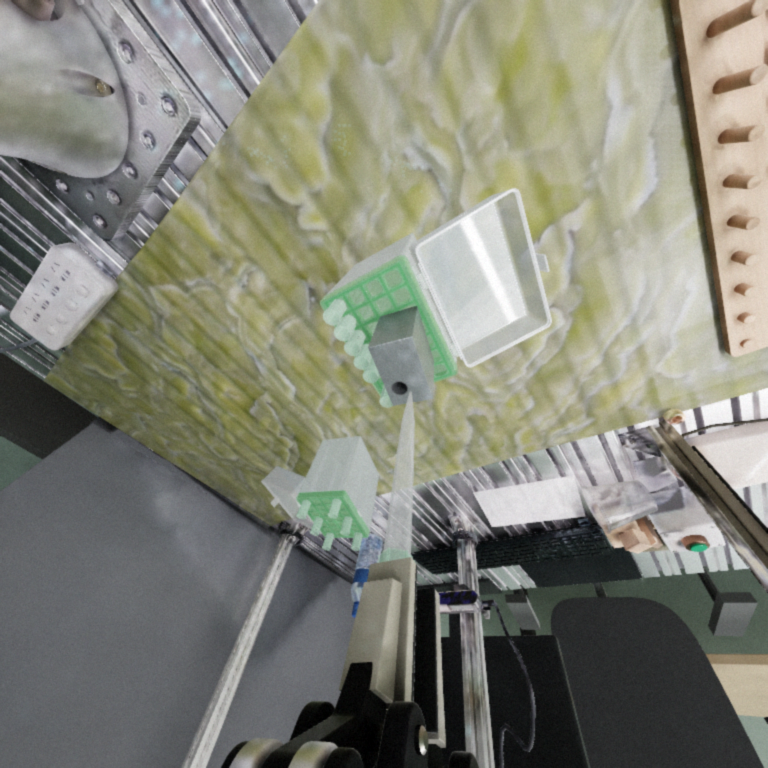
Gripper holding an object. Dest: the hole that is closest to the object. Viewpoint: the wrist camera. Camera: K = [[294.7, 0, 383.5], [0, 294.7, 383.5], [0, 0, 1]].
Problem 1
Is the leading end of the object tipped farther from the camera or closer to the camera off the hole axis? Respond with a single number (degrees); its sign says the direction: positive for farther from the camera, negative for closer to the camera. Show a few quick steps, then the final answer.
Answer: If it were straight, the object would be seen about 38° from end-on
It's seen about 32° from end-on
Its tail end leans 38 - 32 = 6° closer to the camera, so its leading end points farther from the camera
Answer: 6

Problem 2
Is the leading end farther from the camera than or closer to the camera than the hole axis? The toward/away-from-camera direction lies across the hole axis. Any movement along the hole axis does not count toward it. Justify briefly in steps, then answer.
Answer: Leading end at [410, 392], hole at [399, 388]
Gap along the axis ≈ 9.9 mm
Pushed straight in, it lands at [411, 384]
Its miss has a component of 5.3 px closer to the camera
Scale that way ≈ 1.0 px/mm
Offset = 5.3 / 1.0 = 5.3 mm
Answer: Closer
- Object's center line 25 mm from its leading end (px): [409, 411]
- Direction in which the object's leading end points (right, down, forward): [0.12, -0.50, 0.86]
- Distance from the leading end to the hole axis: 10.5 mm
